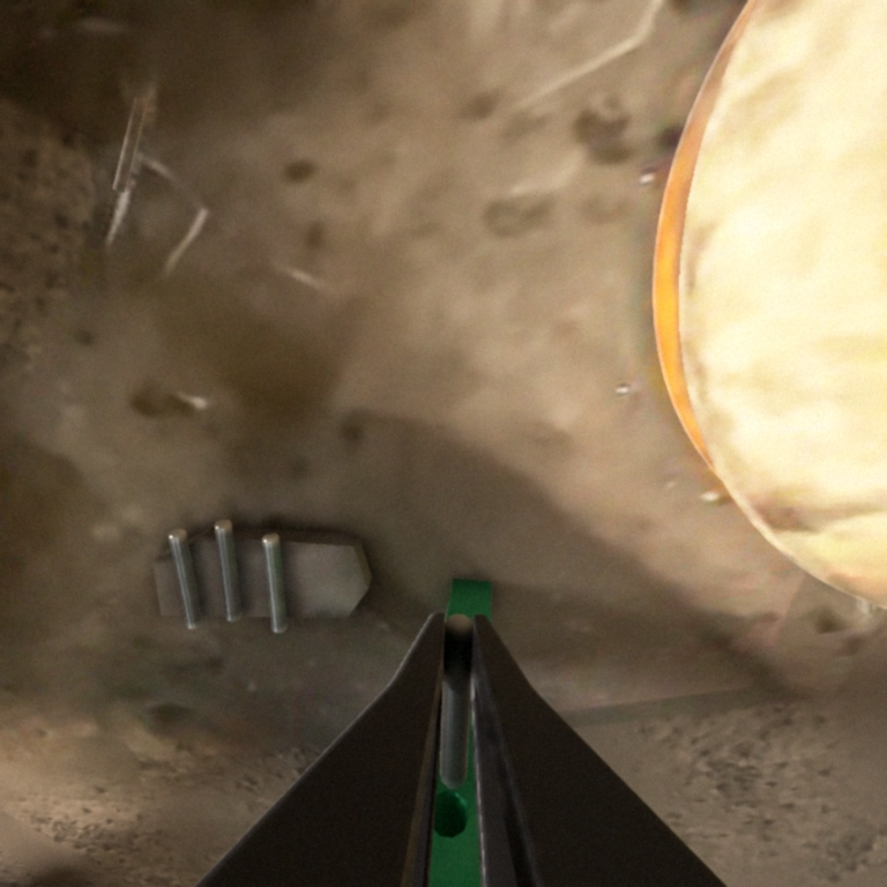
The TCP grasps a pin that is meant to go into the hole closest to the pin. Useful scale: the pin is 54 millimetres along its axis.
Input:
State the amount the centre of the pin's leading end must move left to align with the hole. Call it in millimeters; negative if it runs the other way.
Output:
0.9

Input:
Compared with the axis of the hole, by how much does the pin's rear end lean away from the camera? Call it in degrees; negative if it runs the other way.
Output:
-1.1

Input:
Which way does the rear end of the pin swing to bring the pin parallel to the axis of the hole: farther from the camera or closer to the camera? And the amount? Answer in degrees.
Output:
farther, 1.1°

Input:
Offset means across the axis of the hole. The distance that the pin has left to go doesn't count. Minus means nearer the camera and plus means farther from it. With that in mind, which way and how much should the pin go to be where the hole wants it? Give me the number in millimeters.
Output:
-3.1 mm

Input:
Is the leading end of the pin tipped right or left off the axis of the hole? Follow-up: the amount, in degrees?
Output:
right, 0.5°

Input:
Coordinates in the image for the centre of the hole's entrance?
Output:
(448,813)

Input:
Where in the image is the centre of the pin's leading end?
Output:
(453,778)

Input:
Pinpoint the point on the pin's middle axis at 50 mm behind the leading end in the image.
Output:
(458,635)

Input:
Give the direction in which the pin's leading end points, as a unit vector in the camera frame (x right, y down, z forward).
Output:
[-0.02, 0.94, 0.34]

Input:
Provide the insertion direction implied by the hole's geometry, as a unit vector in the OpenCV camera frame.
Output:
[-0.03, 0.95, 0.32]

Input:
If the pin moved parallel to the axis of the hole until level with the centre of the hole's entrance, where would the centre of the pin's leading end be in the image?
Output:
(452,801)
